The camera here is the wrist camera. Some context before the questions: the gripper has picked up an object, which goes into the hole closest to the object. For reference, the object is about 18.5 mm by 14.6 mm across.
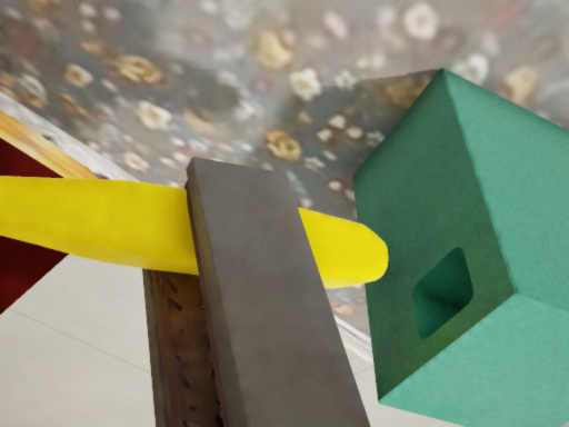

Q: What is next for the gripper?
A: Tilt the object's tail end 8.8° up in the image and 9.5° farther from the camera, pivoting on its leading end. Turn it 25.6° counterclockwise, as seen from its tail end. Move the object 1.8 mm down in the image and 3.5 mm closer to the camera. Then push it straight in.

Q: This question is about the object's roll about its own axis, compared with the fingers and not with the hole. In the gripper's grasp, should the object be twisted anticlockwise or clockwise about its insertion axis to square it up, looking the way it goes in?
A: Anticlockwise

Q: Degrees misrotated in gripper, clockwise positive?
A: +23.5°

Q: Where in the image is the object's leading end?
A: (370, 260)

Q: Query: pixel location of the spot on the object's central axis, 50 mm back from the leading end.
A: (165, 229)

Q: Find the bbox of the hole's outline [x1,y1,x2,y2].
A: [410, 241, 476, 344]

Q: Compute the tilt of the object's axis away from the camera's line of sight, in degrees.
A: 53.3°

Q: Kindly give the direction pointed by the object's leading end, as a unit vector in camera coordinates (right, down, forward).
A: [0.87, 0.16, 0.47]

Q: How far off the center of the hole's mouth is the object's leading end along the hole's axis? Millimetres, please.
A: 18.6 mm

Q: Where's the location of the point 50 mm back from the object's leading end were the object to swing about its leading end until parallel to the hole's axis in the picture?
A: (167, 189)

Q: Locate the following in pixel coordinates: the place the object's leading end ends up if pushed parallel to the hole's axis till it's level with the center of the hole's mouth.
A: (434, 283)

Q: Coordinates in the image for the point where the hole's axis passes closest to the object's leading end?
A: (374, 270)

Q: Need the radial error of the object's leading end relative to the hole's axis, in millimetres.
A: 4.0 mm
